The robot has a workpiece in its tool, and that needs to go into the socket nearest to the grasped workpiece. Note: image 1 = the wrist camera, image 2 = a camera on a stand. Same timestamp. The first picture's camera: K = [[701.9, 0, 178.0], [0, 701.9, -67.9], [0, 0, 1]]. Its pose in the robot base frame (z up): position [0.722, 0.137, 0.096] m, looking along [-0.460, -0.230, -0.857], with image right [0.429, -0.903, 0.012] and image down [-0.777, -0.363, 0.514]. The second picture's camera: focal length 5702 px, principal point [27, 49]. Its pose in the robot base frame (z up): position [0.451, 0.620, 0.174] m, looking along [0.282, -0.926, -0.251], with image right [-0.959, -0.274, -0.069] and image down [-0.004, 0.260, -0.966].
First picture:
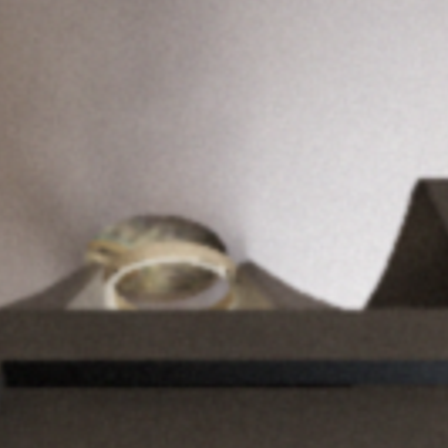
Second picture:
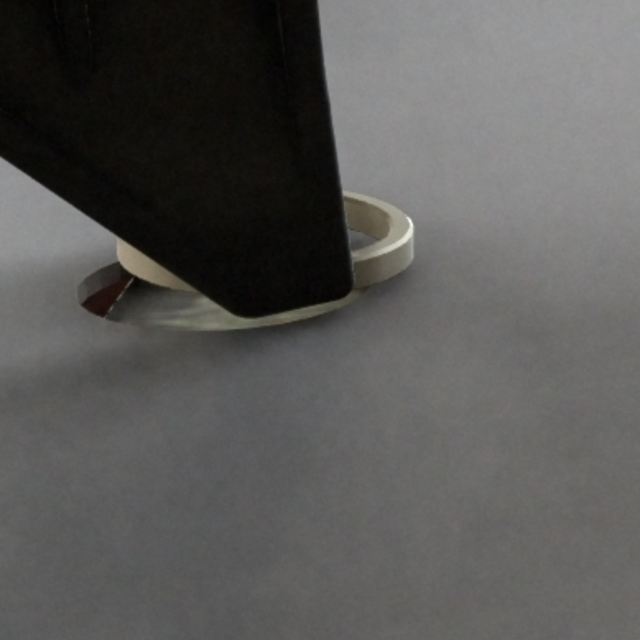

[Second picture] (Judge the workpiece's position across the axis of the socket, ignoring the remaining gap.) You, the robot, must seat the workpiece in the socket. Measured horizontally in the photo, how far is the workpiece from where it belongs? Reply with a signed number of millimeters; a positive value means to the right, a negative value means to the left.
+4 mm
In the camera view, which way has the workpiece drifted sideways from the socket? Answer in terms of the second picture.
To the right
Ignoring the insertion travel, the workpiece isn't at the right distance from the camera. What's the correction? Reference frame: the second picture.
Bring it closer to the camera.
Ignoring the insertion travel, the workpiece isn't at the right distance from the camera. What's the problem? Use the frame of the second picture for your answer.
It's too far from the camera.
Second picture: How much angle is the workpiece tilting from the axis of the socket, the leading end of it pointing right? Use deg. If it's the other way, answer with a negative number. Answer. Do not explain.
-3
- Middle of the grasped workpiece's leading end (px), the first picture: [172, 281]
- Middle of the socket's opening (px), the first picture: [156, 260]
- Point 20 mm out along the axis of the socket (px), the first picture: [155, 357]
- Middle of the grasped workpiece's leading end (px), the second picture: [265, 255]
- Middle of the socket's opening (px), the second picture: [224, 284]
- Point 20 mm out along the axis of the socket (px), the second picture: [212, 96]
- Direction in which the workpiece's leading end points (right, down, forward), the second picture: [0.01, 0.97, 0.25]
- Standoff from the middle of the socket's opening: 2 mm
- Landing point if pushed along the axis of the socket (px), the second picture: [266, 270]
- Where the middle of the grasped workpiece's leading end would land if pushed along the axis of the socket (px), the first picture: [172, 275]
